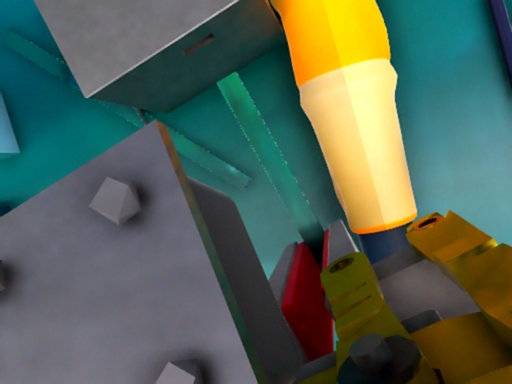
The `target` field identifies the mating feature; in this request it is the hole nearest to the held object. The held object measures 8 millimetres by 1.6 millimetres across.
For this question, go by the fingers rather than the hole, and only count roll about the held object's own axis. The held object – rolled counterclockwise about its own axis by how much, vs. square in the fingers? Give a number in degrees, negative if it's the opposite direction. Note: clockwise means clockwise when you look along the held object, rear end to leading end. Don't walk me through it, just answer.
-5

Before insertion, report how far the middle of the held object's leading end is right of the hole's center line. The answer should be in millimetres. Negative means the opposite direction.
3.3

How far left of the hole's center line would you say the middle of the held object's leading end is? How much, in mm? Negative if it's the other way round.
-3.3

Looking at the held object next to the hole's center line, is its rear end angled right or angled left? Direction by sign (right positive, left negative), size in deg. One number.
1

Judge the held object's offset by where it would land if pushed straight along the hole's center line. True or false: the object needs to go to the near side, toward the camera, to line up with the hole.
False

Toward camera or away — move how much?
2.1 mm away from the camera.
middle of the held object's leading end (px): (226, 77)
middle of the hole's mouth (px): (198, 45)
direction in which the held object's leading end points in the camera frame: [-0.48, -0.88, 0.02]
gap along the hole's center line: 15.7 mm
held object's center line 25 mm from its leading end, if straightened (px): (259, 138)
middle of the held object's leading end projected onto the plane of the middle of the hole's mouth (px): (206, 38)
